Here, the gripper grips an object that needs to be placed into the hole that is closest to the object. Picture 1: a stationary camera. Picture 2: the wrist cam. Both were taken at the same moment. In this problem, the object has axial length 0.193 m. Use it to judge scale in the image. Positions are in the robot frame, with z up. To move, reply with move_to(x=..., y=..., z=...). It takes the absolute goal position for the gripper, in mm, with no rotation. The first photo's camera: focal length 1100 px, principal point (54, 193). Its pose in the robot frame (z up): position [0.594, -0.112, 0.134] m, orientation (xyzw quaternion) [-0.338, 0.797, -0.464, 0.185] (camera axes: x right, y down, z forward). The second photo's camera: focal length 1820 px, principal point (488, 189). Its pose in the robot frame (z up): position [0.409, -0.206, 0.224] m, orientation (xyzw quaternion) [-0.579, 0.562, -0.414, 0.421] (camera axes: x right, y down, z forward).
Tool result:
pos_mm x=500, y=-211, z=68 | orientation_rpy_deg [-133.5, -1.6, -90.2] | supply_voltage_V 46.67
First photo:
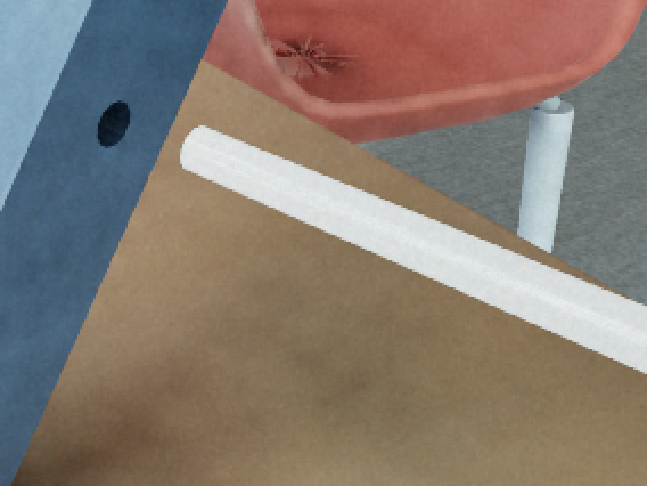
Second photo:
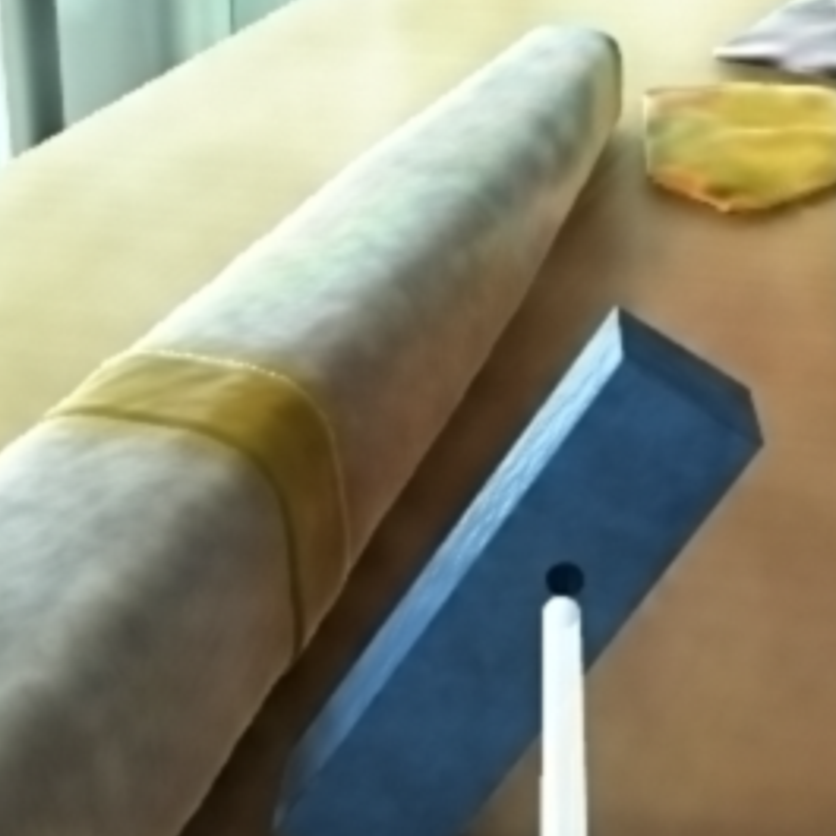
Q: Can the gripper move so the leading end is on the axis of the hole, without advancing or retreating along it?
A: move_to(x=500, y=-212, z=66)
